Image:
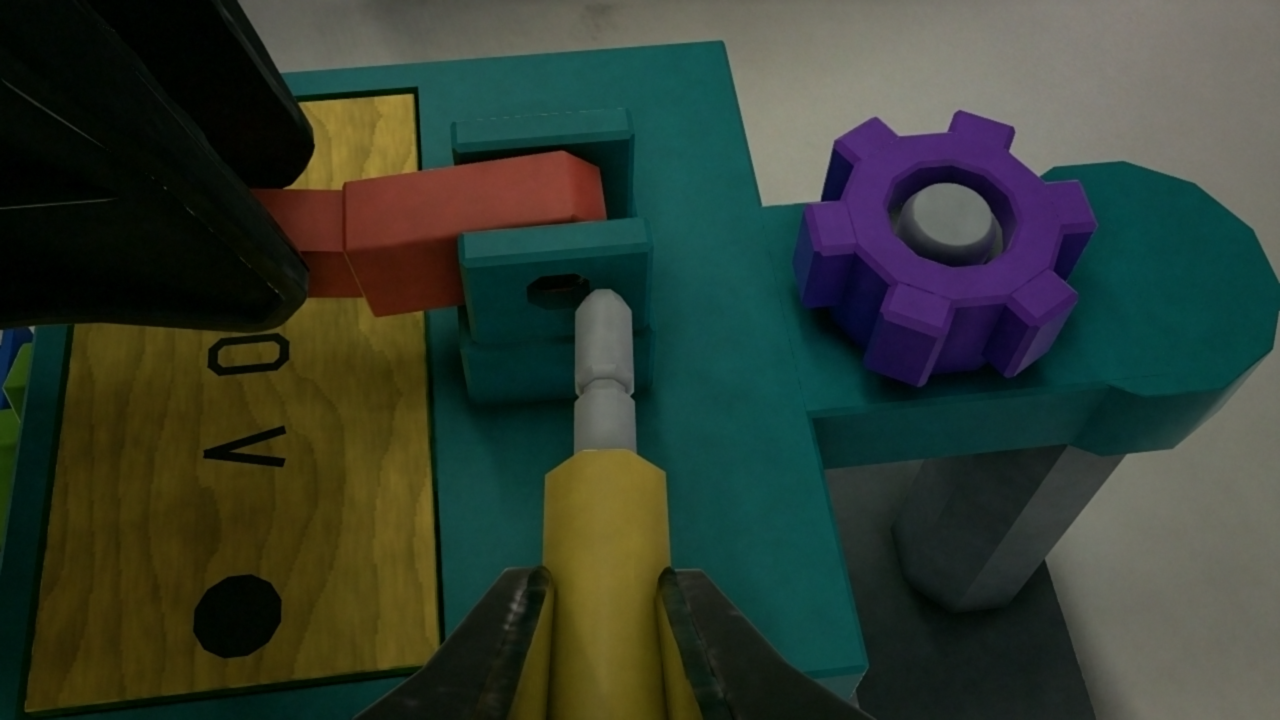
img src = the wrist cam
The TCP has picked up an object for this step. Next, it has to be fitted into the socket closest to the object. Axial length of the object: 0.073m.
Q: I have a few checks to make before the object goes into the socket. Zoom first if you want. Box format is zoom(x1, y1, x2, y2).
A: zoom(440, 150, 780, 490)
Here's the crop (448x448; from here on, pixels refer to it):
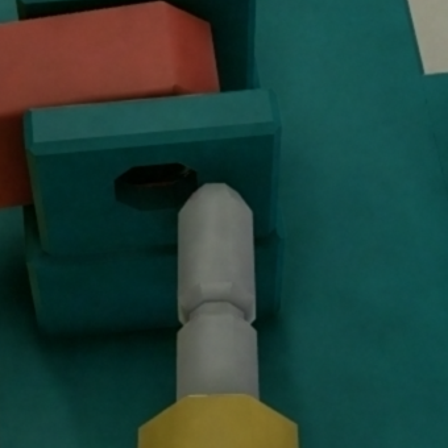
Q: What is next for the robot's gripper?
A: Swing the object's rear end 4 deg right and 13 deg to the far side, pivoting on its leading end. Move the object 6.3 mm left and 3.7 mm to the far side. Then guide it straight in.
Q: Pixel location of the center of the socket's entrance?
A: (158, 195)
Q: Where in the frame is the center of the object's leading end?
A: (215, 198)
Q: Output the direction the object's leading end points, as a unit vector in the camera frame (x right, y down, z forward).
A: [-0.03, -0.72, 0.69]
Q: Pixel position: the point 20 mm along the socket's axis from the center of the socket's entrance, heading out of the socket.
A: (173, 349)
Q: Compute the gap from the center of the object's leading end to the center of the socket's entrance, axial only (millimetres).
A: 3.7 mm
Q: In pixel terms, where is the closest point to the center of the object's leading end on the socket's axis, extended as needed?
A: (161, 222)
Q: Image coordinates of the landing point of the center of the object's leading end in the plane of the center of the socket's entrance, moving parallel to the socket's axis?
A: (212, 171)
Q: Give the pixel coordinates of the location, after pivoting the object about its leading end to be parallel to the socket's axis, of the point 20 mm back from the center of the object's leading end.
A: (234, 356)
